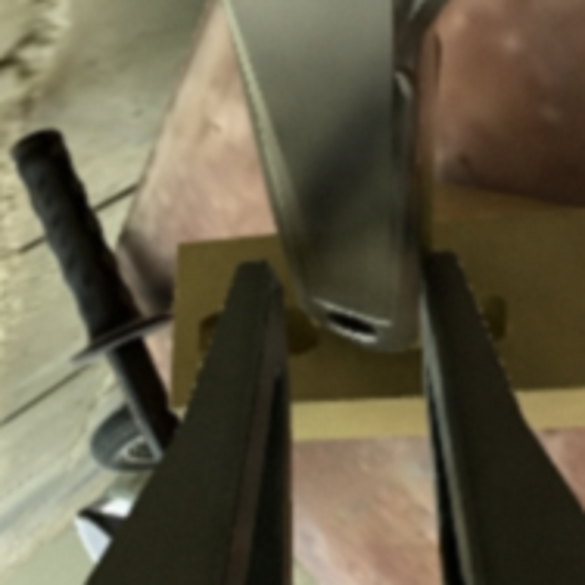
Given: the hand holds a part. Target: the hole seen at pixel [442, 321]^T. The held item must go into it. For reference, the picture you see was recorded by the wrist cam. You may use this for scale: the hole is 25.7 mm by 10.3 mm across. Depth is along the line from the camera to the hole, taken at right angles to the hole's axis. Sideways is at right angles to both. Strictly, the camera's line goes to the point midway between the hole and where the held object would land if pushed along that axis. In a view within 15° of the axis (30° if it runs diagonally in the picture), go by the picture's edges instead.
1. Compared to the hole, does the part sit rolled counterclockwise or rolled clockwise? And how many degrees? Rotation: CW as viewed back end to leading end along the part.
21 deg clockwise
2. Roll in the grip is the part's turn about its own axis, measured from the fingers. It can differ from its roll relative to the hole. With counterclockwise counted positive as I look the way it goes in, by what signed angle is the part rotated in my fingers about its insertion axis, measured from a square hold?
-23°
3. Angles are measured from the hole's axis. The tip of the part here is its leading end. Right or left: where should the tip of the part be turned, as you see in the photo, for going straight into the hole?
right
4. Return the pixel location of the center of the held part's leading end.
[364, 332]
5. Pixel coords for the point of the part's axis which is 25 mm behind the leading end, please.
[359, 287]
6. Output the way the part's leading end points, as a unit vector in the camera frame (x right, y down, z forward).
[0.08, 0.28, 0.96]
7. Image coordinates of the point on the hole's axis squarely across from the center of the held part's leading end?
[442, 319]
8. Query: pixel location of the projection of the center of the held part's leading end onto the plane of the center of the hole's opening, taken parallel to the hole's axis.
[365, 334]
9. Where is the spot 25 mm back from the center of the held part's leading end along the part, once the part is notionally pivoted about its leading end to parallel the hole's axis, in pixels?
[339, 291]
